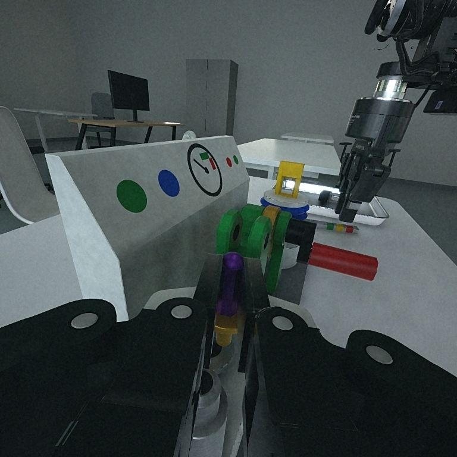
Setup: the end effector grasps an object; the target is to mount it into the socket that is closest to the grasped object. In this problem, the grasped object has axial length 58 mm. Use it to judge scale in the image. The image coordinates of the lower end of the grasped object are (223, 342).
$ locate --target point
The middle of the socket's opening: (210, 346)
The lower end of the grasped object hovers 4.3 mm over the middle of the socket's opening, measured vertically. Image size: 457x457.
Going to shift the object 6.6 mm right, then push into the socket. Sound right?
Not yet. That move goes the wrong way. Tilt the object's rear end 4 deg away from the camera, pivoting on its lower end. Shift the object 6.6 mm left. Then push it straight in.

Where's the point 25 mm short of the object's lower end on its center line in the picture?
(226, 310)

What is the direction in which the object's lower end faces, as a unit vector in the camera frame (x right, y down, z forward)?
[-0.08, 0.86, 0.51]

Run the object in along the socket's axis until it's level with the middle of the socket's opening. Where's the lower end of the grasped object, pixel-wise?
(222, 348)

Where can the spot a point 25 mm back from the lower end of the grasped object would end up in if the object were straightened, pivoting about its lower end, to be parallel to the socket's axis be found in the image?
(226, 307)

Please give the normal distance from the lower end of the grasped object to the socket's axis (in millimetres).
6.6
